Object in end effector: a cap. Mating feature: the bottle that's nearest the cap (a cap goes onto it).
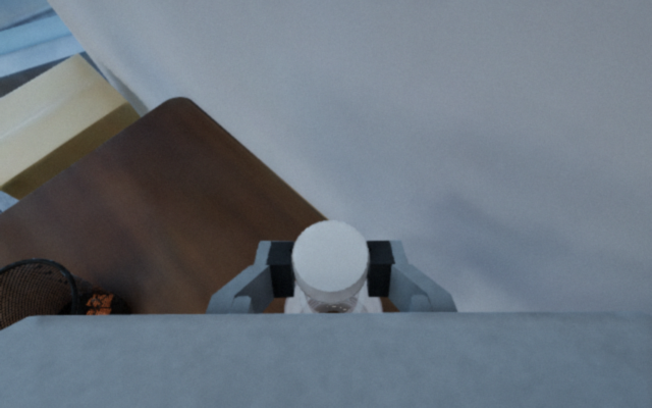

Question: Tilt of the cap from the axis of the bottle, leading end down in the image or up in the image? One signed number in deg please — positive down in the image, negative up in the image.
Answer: 1
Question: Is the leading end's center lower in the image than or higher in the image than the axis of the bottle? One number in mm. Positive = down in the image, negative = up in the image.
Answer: -4.4
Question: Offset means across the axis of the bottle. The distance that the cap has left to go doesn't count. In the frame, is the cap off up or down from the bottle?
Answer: up
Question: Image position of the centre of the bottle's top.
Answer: [332, 293]
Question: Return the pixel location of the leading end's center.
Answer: [330, 268]
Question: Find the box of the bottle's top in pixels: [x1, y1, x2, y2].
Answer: [299, 262, 364, 328]
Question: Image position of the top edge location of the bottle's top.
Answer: [331, 261]
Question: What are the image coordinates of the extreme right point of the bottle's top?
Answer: [365, 293]
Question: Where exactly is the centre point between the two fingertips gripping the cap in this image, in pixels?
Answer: [330, 250]
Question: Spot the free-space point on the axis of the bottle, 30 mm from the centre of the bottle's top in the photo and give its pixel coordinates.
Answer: [330, 278]
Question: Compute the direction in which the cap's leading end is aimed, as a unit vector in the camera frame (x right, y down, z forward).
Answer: [0.01, 0.46, 0.89]
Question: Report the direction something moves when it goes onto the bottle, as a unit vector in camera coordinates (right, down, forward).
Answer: [0.03, 0.45, 0.89]
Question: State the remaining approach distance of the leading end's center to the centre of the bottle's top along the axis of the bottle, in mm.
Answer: Unclear from nearly end-on: probably 20 to 40 mm. A look from the side would settle it.
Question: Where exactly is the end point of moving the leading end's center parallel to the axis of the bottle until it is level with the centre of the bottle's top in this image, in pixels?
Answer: [331, 285]
